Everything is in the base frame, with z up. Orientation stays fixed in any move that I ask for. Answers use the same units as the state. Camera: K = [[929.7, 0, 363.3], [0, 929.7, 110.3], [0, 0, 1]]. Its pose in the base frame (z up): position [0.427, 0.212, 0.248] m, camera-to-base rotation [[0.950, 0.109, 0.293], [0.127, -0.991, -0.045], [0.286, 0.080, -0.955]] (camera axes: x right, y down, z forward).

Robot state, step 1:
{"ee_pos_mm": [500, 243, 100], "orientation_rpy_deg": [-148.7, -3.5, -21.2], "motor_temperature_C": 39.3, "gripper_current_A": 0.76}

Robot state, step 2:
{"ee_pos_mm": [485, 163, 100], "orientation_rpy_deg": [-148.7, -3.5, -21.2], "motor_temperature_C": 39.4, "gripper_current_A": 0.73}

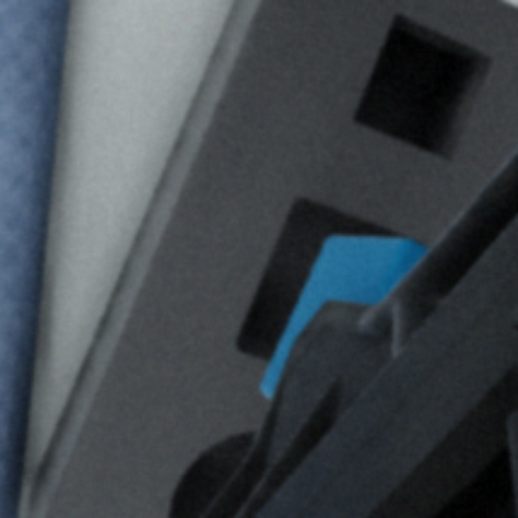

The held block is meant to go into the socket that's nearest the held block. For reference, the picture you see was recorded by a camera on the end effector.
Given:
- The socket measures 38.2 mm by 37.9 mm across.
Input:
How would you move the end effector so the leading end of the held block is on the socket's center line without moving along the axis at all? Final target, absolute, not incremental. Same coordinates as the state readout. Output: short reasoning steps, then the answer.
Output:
Now at [485, 163, 100]
Move by [5, -1, 0]
x: 485 + 5 = 490
y: 163 - 1 = 162
z: 100 + 0 = 100
Answer: [490, 162, 100]

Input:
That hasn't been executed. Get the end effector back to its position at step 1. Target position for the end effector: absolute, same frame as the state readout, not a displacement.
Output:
[500, 243, 100]

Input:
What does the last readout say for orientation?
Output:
[-148.7, -3.5, -21.2]

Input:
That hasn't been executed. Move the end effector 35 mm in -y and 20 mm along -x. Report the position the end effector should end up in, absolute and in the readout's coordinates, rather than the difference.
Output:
[465, 128, 100]
